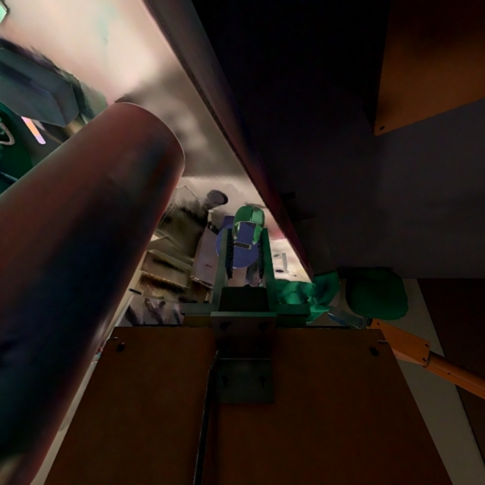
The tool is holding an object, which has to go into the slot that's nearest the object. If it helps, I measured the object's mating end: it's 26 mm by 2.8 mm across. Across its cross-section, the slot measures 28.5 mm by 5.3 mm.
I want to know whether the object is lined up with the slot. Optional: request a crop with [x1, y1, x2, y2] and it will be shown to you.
[200, 180, 300, 280]
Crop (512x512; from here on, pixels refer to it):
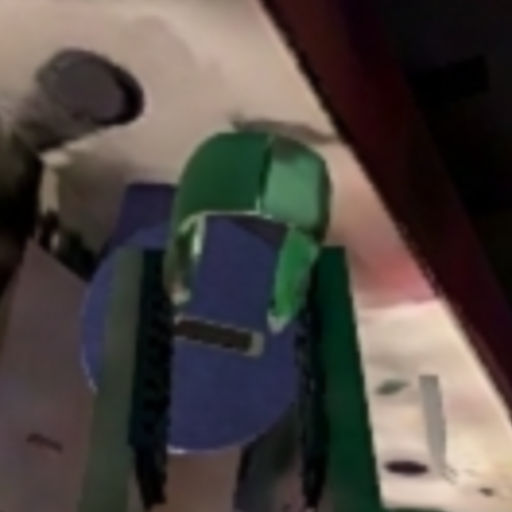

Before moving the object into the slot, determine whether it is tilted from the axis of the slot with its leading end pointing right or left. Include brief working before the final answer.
Leading end at x=224, y=325
50 mm back along its center line: x=233, y=288
If it were straight, that would be at x=260, y=284
The difference has a component of 27.2 px left
At about 5.29 px/mm, that's 27.2 / 5.29 = 5.1 mm
Its back end leans asin(5.1 / 50) = 6° that way, so its leading end points right
Answer: Right

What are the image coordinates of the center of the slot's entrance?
x=199, y=331

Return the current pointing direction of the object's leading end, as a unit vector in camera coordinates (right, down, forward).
[-0.02, 0.14, 0.99]

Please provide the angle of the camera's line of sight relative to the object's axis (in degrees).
8

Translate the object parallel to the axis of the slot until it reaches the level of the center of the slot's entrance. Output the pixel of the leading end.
x=215, y=335
